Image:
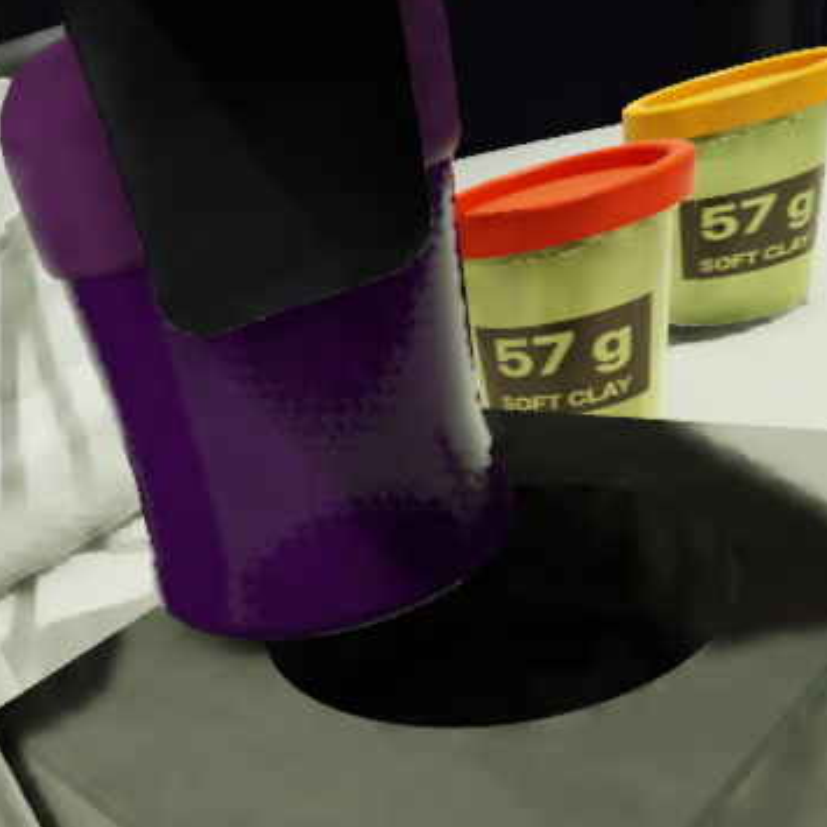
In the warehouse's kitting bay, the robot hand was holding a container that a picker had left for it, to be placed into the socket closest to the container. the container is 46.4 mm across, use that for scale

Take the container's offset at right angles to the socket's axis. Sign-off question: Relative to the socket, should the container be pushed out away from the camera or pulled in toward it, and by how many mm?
In toward the camera, 15.4 mm

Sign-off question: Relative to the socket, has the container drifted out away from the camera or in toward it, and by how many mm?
Out away from the camera, 15.4 mm

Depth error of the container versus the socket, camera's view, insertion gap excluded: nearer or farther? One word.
farther

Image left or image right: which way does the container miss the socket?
Image left

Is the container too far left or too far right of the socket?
left

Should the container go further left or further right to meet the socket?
right
